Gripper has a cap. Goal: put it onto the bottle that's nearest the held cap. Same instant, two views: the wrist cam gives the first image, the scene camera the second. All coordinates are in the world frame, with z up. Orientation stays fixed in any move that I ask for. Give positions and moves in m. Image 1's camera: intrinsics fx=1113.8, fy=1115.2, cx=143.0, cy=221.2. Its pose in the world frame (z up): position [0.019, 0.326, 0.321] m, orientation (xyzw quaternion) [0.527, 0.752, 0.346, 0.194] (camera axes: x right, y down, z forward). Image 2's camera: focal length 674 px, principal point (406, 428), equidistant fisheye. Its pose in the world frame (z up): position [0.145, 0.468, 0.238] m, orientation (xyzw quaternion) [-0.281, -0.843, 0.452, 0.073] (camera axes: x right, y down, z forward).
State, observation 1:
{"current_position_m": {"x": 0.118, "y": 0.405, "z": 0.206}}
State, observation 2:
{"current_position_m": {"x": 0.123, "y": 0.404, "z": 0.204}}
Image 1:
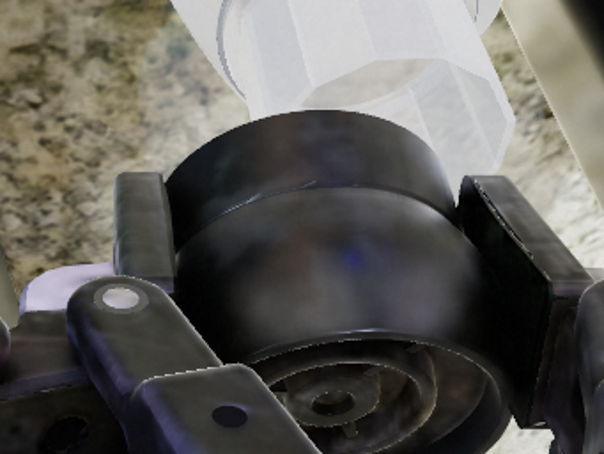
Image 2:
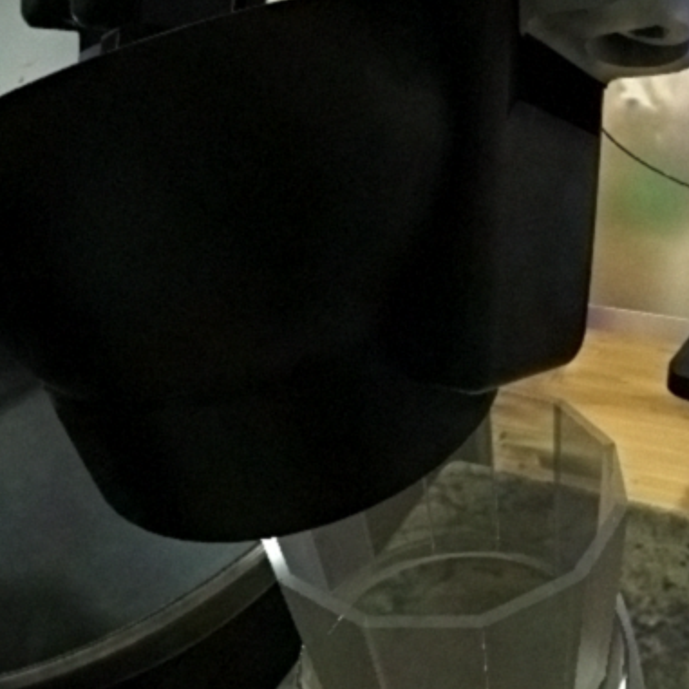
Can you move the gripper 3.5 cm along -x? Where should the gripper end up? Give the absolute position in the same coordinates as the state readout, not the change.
{"x": 0.088, "y": 0.404, "z": 0.204}
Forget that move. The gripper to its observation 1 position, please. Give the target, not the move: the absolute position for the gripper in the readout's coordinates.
{"x": 0.118, "y": 0.405, "z": 0.206}
